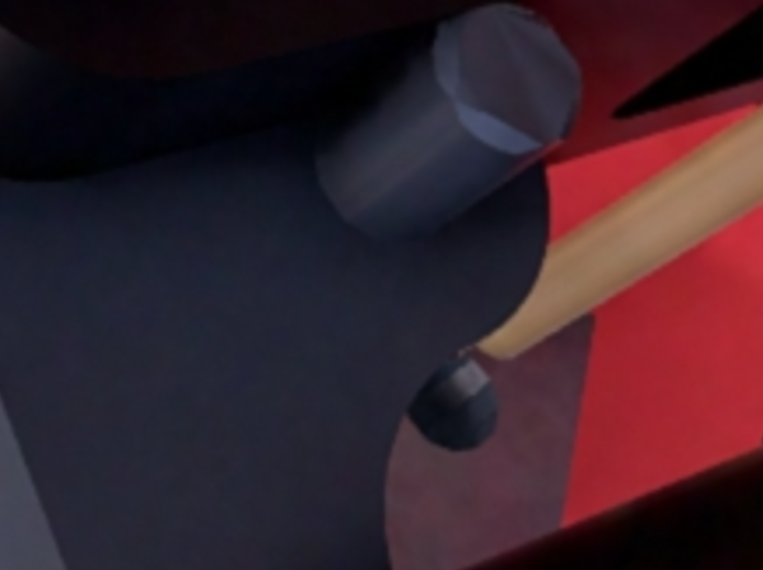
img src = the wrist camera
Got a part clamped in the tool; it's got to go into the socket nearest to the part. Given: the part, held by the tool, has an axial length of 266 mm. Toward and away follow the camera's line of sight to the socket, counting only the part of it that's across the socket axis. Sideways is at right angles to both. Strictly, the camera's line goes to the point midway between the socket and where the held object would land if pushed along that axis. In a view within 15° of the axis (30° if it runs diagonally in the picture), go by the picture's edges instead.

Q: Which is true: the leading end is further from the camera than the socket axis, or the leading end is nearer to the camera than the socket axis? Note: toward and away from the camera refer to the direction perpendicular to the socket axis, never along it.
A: further
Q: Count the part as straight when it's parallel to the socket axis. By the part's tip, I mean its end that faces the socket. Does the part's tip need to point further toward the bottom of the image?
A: Yes
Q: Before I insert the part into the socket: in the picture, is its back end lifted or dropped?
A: Dropped
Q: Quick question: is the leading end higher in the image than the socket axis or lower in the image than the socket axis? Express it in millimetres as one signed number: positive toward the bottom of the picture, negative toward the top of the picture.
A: -3
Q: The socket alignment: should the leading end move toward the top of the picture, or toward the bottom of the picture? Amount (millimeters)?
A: down, 3 mm
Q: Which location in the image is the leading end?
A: (493, 325)
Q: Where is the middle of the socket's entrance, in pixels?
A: (450, 399)
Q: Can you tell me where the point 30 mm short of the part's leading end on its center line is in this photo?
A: (683, 204)
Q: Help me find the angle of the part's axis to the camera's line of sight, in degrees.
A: 39°
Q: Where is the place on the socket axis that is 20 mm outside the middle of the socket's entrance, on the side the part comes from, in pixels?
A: (564, 307)
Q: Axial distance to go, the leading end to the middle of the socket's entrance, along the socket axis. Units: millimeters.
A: 3 mm
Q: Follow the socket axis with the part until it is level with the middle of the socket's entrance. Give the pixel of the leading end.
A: (480, 337)
